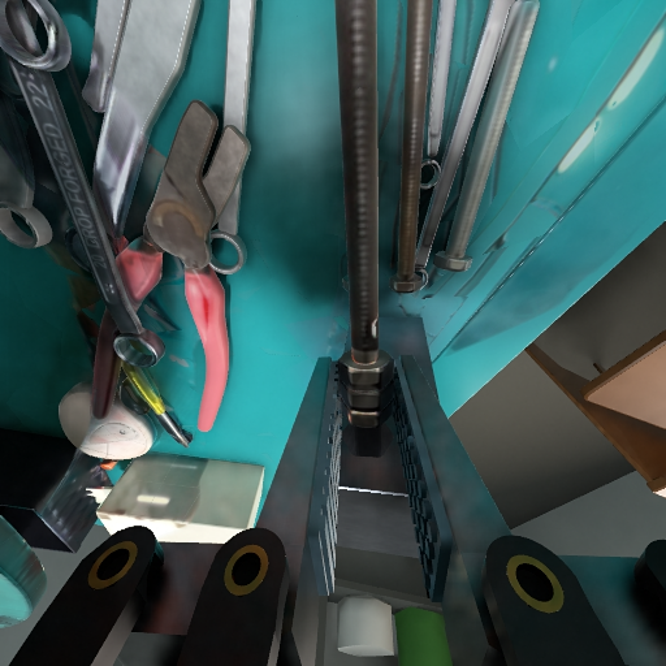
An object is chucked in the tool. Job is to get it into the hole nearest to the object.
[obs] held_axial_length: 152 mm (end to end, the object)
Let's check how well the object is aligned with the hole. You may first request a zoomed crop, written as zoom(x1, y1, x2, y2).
zoom(220, 270, 510, 560)
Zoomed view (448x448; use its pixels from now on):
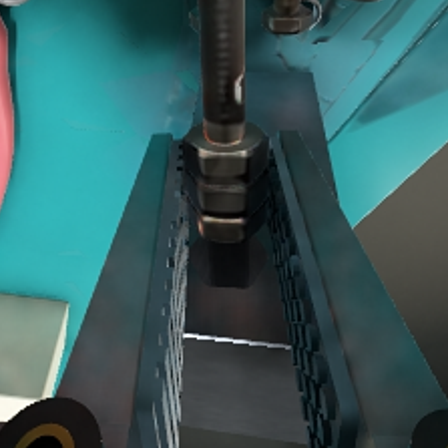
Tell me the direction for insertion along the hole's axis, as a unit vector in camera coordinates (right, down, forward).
[0.08, 0.82, 0.57]
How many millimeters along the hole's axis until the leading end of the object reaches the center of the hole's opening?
14 mm
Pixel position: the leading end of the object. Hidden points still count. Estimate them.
[227, 219]
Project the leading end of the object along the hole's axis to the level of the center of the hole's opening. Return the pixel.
[227, 254]
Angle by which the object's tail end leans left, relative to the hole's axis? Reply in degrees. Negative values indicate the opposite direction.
0
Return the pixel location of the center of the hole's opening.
[227, 254]
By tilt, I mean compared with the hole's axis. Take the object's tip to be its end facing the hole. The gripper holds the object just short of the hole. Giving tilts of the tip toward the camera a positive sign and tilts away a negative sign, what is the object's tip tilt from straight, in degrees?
+11°
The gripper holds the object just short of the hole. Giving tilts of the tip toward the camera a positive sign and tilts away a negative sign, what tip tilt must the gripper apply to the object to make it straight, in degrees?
-11°
